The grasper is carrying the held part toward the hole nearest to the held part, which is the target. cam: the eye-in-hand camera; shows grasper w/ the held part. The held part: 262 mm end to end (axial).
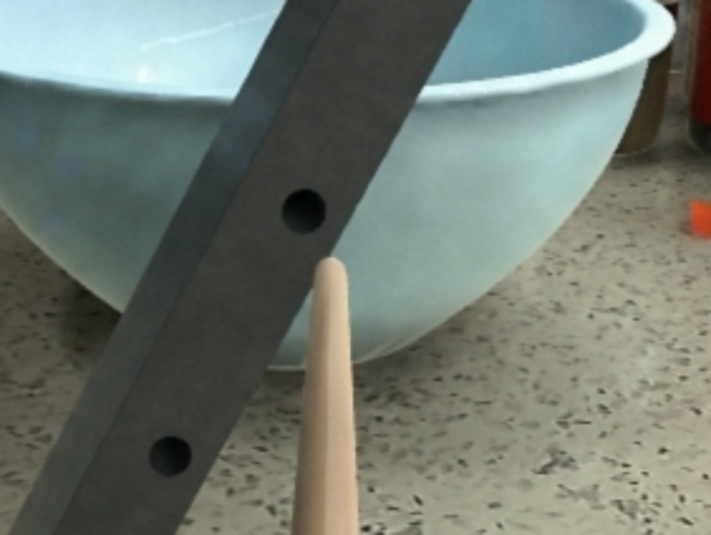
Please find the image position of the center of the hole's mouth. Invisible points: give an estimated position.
(304, 211)
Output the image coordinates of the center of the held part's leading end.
(330, 267)
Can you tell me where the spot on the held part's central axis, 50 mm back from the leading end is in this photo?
(325, 491)
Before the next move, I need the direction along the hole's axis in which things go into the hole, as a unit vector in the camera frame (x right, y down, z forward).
[-0.14, -0.34, 0.93]
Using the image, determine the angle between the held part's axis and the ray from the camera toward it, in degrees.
22°
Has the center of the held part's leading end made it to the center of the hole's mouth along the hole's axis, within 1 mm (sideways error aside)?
no
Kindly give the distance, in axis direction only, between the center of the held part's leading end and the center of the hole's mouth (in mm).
23.6 mm
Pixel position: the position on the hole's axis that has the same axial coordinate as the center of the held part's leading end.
(329, 279)
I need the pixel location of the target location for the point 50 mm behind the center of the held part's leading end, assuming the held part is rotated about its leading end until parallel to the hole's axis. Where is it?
(418, 492)
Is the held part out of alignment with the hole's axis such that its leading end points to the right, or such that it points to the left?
right
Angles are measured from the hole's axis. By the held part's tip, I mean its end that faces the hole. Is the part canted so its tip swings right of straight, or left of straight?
Right
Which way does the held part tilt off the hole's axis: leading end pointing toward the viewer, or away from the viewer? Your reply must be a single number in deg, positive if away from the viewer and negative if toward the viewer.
3
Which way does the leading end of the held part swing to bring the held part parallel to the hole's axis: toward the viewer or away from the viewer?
toward
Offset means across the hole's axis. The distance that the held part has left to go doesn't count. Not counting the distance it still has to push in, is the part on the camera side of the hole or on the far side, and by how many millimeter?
On the camera side, 1.4 mm.
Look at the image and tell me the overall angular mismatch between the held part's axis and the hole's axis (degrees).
9°
